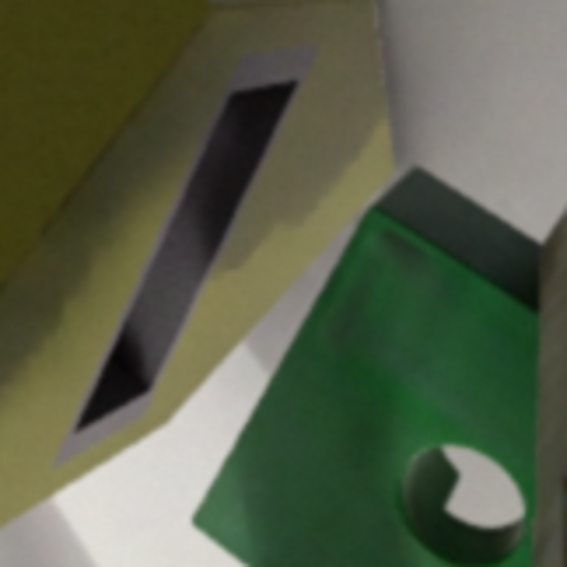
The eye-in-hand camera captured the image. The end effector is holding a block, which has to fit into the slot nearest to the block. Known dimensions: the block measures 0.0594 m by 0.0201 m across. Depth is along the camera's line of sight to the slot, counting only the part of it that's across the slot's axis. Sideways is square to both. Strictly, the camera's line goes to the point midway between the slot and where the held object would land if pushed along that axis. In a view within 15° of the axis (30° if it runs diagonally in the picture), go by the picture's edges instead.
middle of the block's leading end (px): (300, 344)
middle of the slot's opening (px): (186, 256)
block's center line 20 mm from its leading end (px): (417, 426)
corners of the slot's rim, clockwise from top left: (230, 92), (299, 79), (150, 391), (72, 435)
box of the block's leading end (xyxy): [189, 162, 414, 523]
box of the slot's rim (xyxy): [72, 79, 299, 435]
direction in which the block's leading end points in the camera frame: [-0.81, -0.51, 0.28]
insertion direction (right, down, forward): [-0.78, -0.48, 0.40]
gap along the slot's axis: 22 mm
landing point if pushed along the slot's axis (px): (184, 258)
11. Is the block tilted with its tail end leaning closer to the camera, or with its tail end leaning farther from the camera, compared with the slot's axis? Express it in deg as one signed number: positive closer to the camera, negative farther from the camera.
-7
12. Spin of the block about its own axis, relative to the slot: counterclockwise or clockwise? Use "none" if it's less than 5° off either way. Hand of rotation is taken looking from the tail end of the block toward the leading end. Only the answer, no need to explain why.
none
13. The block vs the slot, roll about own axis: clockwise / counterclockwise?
counterclockwise
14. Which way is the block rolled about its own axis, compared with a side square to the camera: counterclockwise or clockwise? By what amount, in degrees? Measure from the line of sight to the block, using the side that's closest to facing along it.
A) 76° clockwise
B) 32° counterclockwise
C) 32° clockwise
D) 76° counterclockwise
B
